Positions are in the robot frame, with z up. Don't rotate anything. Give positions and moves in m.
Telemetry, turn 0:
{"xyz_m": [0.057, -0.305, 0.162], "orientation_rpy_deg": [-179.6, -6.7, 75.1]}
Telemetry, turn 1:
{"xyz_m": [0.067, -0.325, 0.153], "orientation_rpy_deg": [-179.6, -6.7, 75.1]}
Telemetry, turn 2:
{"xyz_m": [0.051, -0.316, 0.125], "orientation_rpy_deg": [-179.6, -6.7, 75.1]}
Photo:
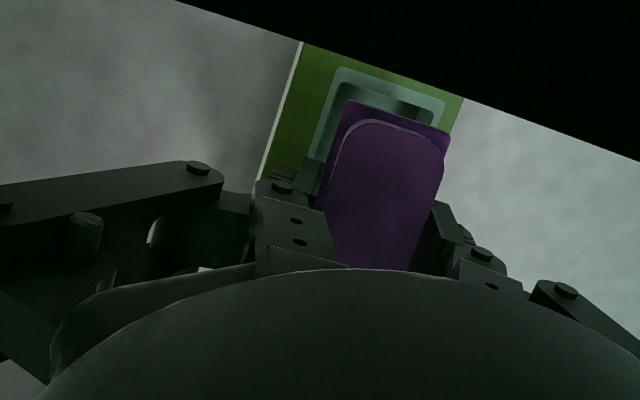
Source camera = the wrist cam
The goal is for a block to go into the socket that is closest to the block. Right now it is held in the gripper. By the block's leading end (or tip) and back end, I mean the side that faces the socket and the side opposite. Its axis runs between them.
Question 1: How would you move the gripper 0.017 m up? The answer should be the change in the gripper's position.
[0.000, 0.000, 0.017]
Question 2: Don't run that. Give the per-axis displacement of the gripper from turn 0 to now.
[-0.006, -0.011, -0.037]
